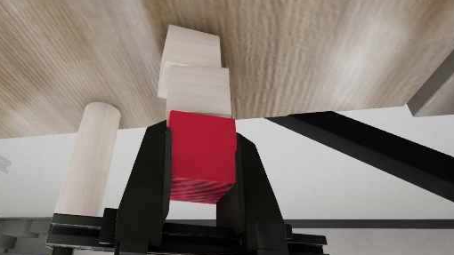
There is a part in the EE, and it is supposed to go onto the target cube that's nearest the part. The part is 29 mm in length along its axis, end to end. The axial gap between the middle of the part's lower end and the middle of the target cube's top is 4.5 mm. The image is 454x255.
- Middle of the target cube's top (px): (196, 130)
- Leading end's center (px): (196, 131)
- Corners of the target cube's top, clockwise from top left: (165, 111), (232, 114), (222, 147), (167, 144)
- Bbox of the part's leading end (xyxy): [162, 109, 236, 149]
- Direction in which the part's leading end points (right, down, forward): [0.04, -0.87, 0.49]
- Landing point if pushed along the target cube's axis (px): (196, 123)
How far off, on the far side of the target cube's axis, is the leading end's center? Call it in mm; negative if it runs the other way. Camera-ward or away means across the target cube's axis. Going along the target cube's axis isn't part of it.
-5.9
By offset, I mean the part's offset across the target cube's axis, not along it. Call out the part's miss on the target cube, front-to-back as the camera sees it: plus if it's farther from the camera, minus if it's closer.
-5.9 mm
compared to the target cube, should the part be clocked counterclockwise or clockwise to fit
counterclockwise
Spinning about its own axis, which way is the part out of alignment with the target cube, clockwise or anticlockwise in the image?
It's out clockwise.
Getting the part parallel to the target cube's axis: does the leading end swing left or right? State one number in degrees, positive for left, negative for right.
-1
